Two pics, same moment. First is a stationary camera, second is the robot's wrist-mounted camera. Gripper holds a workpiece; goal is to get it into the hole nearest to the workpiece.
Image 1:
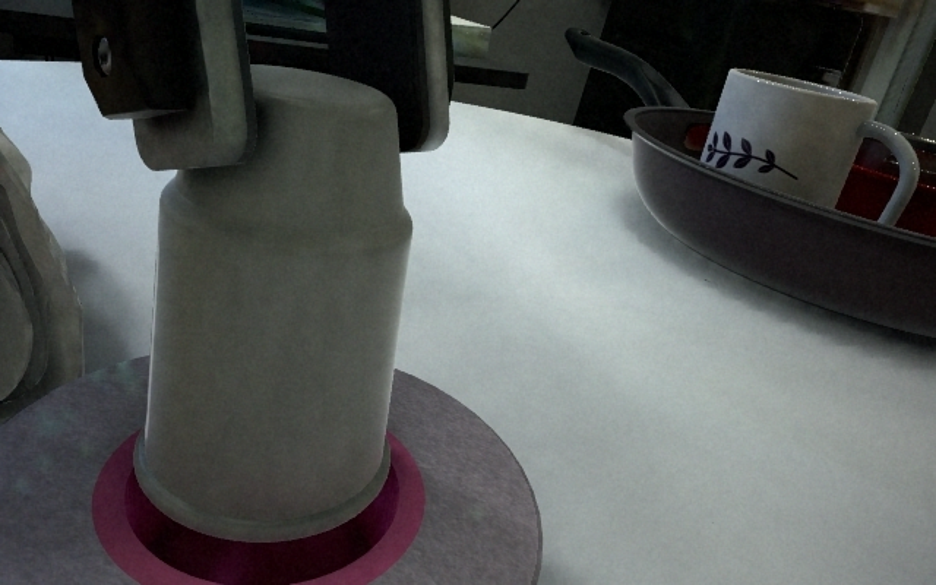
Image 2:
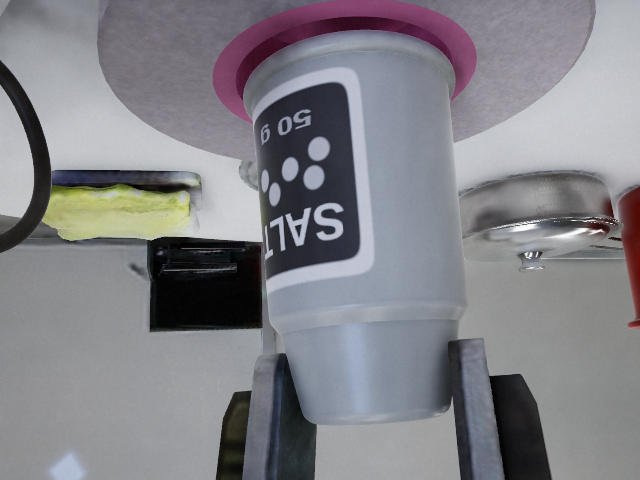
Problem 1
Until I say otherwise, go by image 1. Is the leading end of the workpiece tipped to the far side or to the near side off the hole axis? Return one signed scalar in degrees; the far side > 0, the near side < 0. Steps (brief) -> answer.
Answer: If it were straight, the workpiece would be seen about 51° from end-on
It's seen about 51° from end-on
Its tail end leans 51 - 51 = 0°
Answer: 0

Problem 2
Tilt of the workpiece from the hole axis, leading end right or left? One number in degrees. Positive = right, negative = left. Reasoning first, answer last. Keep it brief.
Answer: Leading end at (267, 457)
50 mm back along its center line: (291, 211)
If it were straight, that would be at (289, 211)
The difference has a component of 2.9 px right
At about 6.36 px/mm, that's 2.9 / 6.36 = 0.5 mm
Its tail end leans asin(0.5 / 50) = 1° that way, so its leading end points left
Answer: -1

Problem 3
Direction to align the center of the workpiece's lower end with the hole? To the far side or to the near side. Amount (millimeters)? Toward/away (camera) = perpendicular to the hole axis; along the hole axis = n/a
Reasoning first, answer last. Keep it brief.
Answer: Image 1: leading end at (267, 457), hole at (269, 482)
Image 2: leading end at (347, 87), hole at (343, 83)
Let g be the gap along the axis, d the offset away from image 1's camera, and s the offset to the right in image 1
s ≈ -0.7 mm
In image 1 it looks 4.5 mm out along the axis: 0.76 g + 0.65 d = 4.5
In image 2 it looks 1.0 mm out along the axis: 0.87 g - 0.44 d + 0.21 s = 1.0
Solving: g = 3.0 mm, d = 3.4 mm
Answer: near side, 3.4 mm

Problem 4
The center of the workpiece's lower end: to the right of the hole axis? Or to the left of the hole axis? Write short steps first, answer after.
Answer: Leading end at (267, 457), hole at (269, 482)
Gap along the axis ≈ 3.0 mm
Pushed straight in, it lands at (266, 470)
Its miss has a component of 4.0 px left
Scale that way ≈ 5.43 px/mm
Offset = 4.0 / 5.43 = 0.7 mm
Answer: left
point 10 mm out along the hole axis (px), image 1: (273, 439)
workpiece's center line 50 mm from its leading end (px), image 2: (367, 311)
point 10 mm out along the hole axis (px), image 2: (346, 123)
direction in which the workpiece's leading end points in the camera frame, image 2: [-0.07, -0.97, 0.24]
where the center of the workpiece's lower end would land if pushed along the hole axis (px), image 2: (346, 75)
